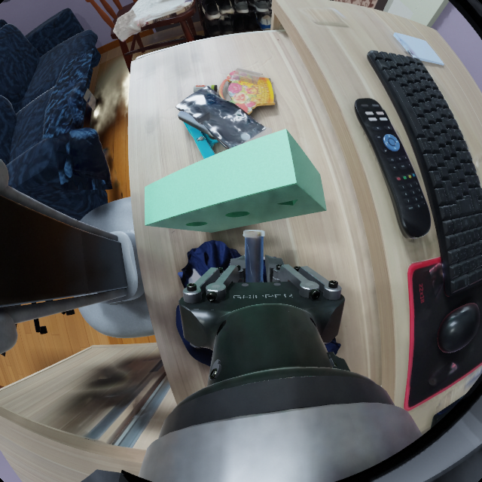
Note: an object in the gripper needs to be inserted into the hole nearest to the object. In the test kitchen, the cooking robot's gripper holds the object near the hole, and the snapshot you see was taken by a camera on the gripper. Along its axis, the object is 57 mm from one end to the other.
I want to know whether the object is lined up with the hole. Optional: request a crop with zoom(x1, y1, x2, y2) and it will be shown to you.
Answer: zoom(200, 180, 310, 290)
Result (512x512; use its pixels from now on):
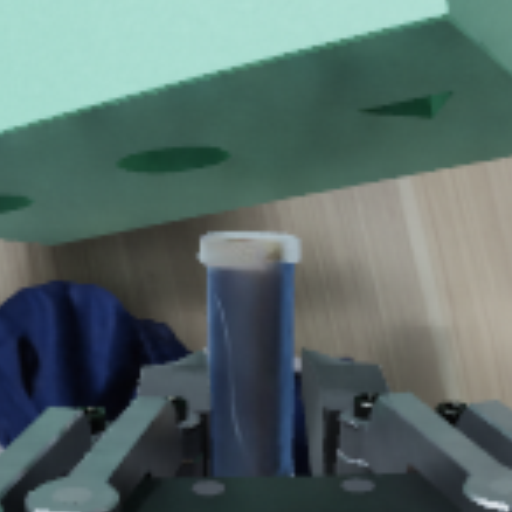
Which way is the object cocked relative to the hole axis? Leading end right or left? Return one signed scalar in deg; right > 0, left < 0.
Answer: 7
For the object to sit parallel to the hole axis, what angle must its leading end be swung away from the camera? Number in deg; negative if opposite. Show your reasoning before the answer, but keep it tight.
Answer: If it were straight, the object would be seen about 82° from end-on
It's seen about 94° from end-on
Its tail end leans 94 - 82 = 12° away from the camera, so its leading end points toward the camera
=> 12
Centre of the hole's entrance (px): [173, 160]
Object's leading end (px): [249, 235]
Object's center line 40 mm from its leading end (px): [245, 424]
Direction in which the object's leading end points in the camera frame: [0.01, -0.99, -0.11]
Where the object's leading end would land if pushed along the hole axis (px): [240, 157]
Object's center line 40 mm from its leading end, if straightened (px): [269, 429]
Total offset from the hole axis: 14.6 mm
